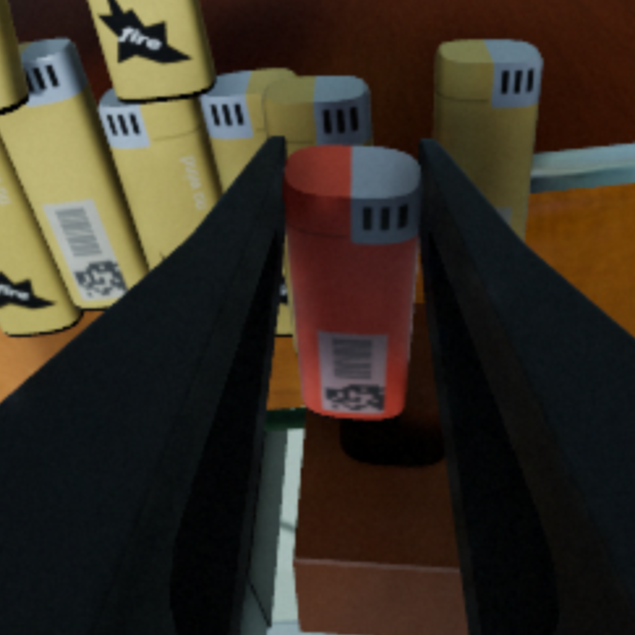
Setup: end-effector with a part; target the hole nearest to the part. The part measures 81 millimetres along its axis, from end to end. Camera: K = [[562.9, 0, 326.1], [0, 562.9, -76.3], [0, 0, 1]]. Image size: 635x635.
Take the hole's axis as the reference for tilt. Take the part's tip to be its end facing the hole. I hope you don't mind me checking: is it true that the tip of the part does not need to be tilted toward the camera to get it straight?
No
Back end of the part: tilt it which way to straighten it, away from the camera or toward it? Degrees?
Away from the camera, 10.2°
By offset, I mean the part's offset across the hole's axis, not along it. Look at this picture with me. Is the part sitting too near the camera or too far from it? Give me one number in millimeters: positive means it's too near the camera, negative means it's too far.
-2.7 mm
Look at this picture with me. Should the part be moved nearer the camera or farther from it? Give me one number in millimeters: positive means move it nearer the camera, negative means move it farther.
+2.7 mm
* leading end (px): (353, 393)
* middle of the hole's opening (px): (393, 435)
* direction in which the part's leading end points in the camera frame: [0.03, 0.88, 0.48]
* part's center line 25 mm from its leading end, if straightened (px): (350, 317)
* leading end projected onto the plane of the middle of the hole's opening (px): (354, 420)
